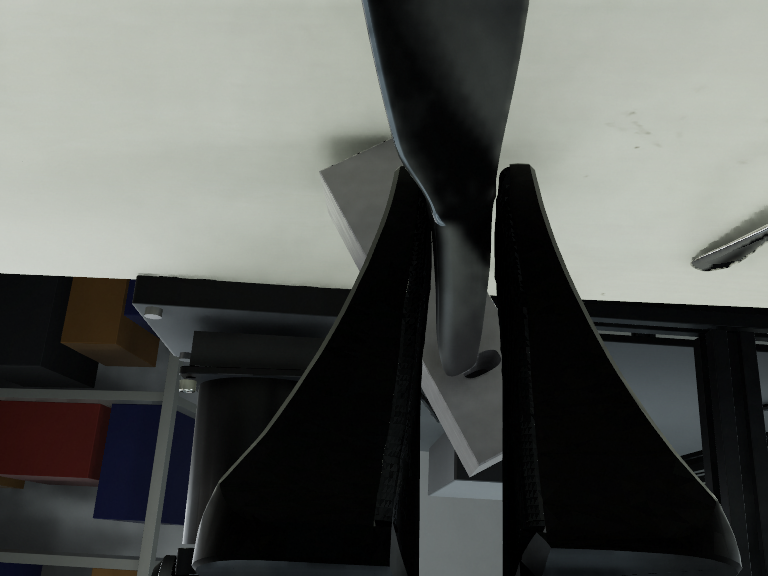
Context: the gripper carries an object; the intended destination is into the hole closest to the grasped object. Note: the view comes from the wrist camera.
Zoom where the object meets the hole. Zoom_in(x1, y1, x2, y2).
zoom_in(400, 310, 530, 440)
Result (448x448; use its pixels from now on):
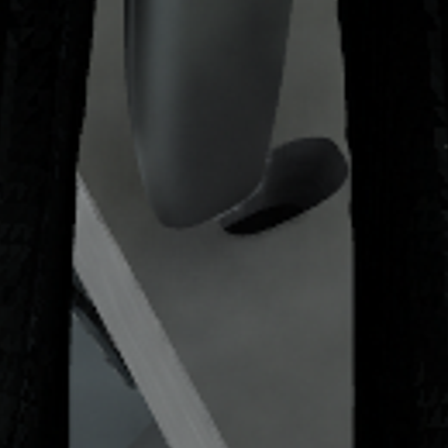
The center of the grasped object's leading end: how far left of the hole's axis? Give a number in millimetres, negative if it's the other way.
6.6
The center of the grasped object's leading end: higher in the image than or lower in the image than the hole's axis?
Lower
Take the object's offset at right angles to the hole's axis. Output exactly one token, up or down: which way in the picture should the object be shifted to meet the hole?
up
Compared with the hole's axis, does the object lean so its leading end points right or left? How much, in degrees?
4 degrees right
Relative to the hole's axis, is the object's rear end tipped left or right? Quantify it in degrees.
4 degrees left
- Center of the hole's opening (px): [279, 185]
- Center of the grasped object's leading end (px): [205, 192]
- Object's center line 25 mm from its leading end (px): [206, 114]
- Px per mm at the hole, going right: 11.8
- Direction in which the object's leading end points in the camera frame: [0.09, 0.33, 0.94]
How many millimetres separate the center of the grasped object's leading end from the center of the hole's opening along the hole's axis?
Unclear from nearly end-on: roughly 0 to 23 mm. A look from the side would settle it.
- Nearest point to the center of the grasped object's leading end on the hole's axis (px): [284, 171]
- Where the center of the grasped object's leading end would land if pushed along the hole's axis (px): [202, 206]
